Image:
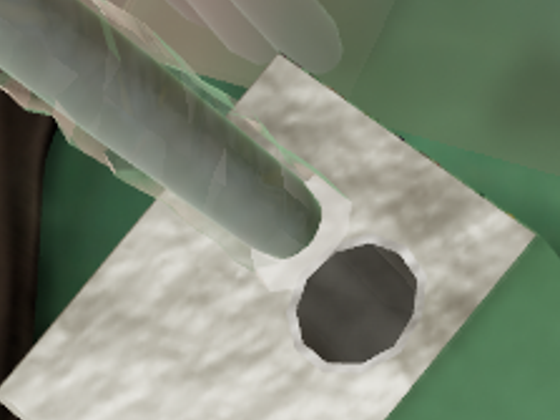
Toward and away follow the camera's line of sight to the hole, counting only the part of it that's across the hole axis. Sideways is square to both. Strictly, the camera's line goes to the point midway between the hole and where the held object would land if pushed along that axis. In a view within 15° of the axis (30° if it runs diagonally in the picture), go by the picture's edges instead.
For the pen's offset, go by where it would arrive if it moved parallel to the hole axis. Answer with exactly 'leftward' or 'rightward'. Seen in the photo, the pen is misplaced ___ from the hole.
rightward
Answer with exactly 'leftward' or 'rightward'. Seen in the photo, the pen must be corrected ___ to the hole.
leftward
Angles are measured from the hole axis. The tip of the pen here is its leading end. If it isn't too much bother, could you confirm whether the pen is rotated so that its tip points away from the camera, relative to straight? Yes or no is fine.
No
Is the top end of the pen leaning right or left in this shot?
Left.
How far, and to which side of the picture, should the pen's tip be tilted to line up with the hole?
6° to the left
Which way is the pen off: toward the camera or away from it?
Toward the camera, 2.7 mm.
